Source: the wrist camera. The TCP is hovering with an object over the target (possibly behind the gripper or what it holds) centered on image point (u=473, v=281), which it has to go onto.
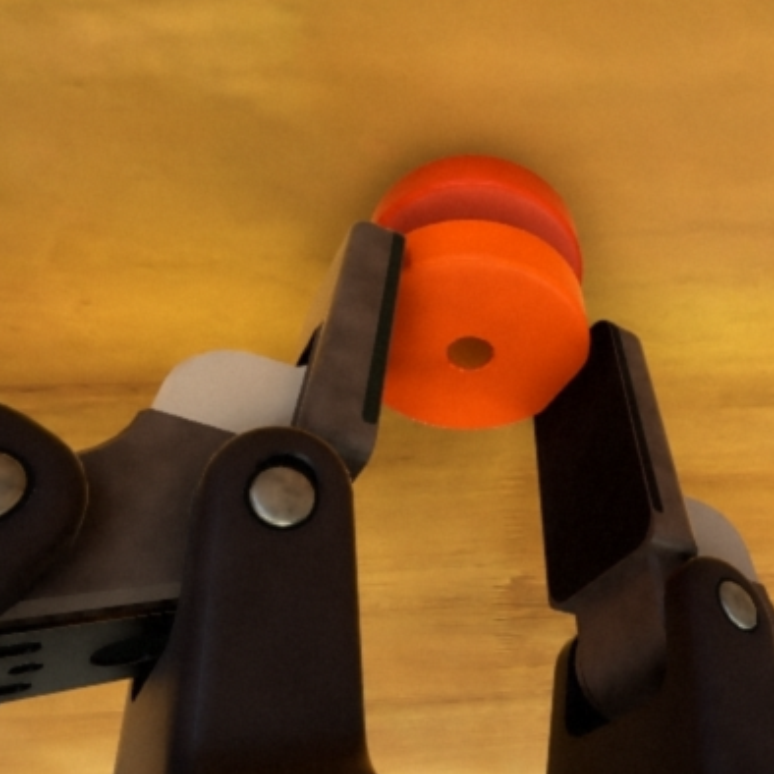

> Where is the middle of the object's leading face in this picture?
[470, 312]

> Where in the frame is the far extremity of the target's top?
[472, 364]

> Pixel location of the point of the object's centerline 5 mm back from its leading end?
[469, 333]

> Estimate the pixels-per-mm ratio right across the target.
6.1

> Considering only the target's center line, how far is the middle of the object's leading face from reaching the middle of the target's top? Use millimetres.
4.3 mm

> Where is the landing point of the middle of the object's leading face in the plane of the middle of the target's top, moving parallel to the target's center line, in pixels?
[470, 296]

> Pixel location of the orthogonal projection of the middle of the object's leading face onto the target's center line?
[472, 297]

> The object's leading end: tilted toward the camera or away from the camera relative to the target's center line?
Toward

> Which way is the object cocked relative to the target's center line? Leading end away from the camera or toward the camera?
Toward
